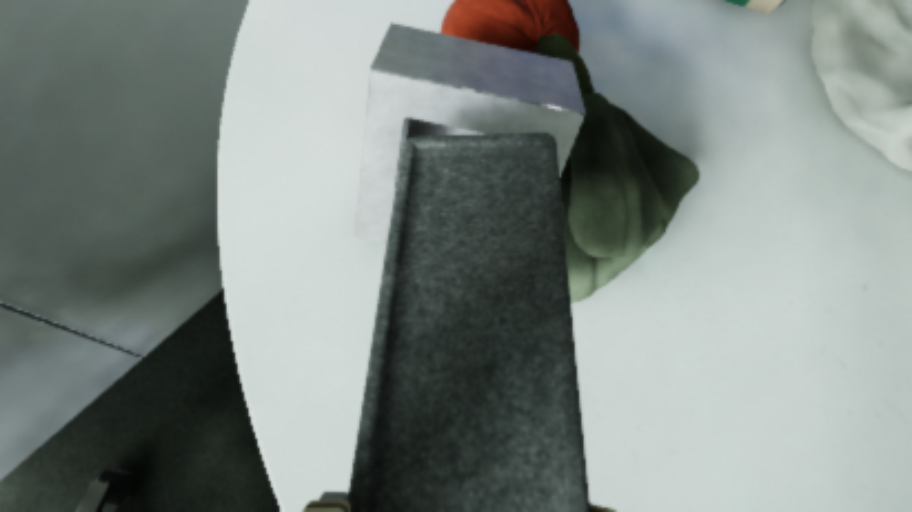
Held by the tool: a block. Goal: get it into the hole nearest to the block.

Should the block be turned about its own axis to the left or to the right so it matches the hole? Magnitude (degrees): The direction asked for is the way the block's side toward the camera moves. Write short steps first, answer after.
Across its leading end, its midline runs from [416, 166] to [549, 162]
Matched to the hole, that would run from [415, 154] to [546, 174]
So it's rolled about 16° to the left
Answer: 16° right
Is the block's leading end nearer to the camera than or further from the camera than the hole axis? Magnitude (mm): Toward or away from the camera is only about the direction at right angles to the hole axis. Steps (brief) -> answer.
Leading end at [482, 164], hole at [463, 167]
Gap along the axis ≈ 18.7 mm
Pushed straight in, it lands at [483, 135]
Its miss has a component of 33.7 px nearer to the camera
Scale that way ≈ 2.21 px/mm
Offset = 33.7 / 2.21 = 15.2 mm
Answer: 15.2 mm nearer
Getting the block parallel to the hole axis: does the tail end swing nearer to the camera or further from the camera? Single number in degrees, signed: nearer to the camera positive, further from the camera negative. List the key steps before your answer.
If it were straight, the block would be seen about 35° from end-on
It's seen about 49° from end-on
Its tail end leans 49 - 35 = 14° further from the camera, so its leading end points nearer to the camera
Answer: +14
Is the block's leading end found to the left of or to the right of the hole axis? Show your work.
Leading end at [482, 164], hole at [463, 167]
Gap along the axis ≈ 18.7 mm
Pushed straight in, it lands at [483, 135]
Its miss has a component of 17.3 px to the right
Scale that way ≈ 2.65 px/mm
Offset = 17.3 / 2.65 = 6.5 mm
Answer: Right
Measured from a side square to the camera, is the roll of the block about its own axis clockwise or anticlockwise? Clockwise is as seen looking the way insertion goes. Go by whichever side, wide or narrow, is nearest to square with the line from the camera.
Anticlockwise
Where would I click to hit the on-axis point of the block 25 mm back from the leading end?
[480, 225]
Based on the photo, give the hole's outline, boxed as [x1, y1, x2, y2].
[393, 116, 540, 213]
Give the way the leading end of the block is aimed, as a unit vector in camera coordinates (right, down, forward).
[0.05, -0.79, 0.62]
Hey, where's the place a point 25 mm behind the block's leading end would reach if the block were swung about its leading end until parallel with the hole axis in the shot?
[479, 212]
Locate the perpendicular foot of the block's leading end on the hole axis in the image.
[460, 198]
